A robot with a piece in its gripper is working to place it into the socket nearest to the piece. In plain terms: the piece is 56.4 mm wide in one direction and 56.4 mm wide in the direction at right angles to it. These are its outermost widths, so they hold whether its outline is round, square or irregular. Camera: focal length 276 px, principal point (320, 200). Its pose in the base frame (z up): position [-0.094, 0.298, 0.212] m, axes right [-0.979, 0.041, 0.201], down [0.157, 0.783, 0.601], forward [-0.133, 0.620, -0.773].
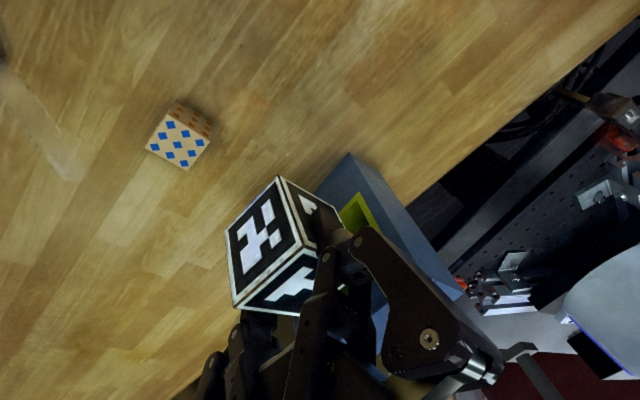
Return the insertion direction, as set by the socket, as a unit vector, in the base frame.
[-0.76, 0.65, 0.00]

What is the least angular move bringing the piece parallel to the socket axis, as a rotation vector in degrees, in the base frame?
[6, 7, 7]

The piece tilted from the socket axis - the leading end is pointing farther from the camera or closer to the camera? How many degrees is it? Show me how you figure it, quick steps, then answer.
If it were straight, the piece would be seen about 55° from end-on
It's seen about 43° from end-on
Its tail end leans 55 - 43 = 12° closer to the camera, so its leading end points farther from the camera
So: 12° farther

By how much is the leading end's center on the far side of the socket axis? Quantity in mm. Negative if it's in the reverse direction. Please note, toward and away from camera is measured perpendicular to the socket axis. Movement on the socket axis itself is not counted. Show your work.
Leading end at (320, 259), socket at (342, 252)
Gap along the axis ≈ 11.8 mm
Pushed straight in, it lands at (332, 263)
Its miss has a component of 5.2 px farther from the camera
Scale that way ≈ 0.87 px/mm
Offset = 5.2 / 0.87 = 6.0 mm
So: 6.0

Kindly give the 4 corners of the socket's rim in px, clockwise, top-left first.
(356, 199), (387, 259), (325, 312), (310, 248)

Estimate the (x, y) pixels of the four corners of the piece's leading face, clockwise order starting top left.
(284, 251), (334, 206), (367, 269), (304, 318)

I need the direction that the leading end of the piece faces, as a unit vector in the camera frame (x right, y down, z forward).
[0.64, 0.37, 0.67]

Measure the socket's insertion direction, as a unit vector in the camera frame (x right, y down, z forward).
[0.77, 0.39, 0.51]

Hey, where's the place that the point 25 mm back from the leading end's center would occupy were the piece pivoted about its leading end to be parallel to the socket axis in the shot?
(291, 248)

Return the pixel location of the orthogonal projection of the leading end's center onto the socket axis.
(329, 247)
